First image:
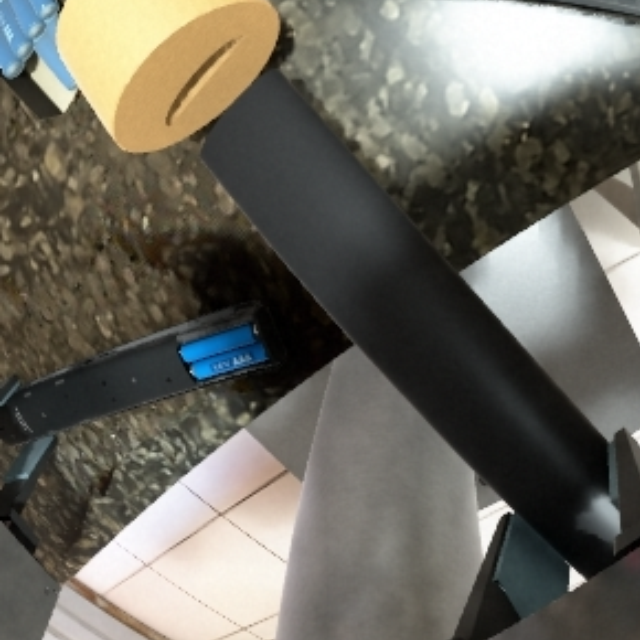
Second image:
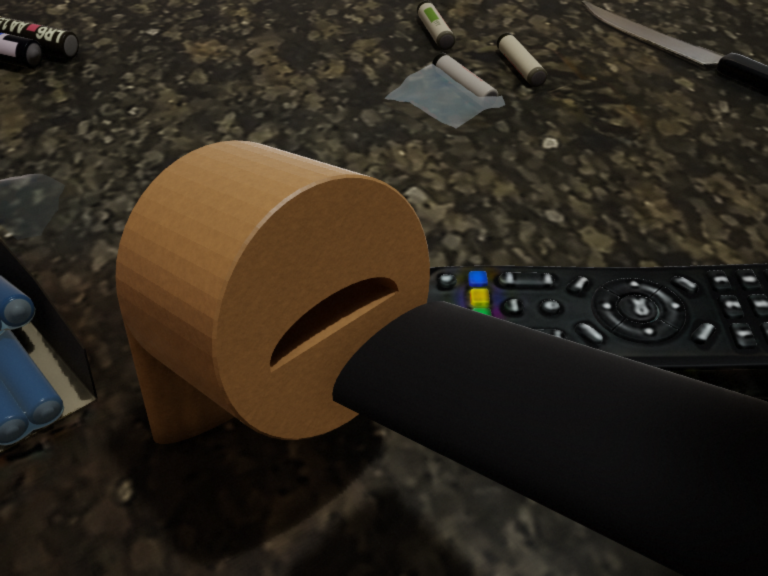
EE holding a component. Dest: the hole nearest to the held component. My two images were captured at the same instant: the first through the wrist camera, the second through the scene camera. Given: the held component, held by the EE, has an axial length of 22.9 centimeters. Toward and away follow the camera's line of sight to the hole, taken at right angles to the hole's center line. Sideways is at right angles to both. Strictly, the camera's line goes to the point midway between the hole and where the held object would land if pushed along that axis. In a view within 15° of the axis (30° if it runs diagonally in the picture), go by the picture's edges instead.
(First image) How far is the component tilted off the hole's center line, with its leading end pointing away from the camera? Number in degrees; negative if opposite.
4.9
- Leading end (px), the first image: (231, 113)
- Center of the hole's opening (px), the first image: (198, 80)
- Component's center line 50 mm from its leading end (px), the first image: (325, 226)
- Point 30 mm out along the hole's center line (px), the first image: (248, 143)
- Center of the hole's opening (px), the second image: (335, 312)
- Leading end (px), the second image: (393, 338)
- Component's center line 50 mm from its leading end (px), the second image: (597, 413)
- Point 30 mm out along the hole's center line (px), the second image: (428, 359)
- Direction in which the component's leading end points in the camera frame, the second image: [-0.70, -0.21, 0.69]
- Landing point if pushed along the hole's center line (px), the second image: (340, 311)
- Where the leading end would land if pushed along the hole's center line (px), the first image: (202, 76)
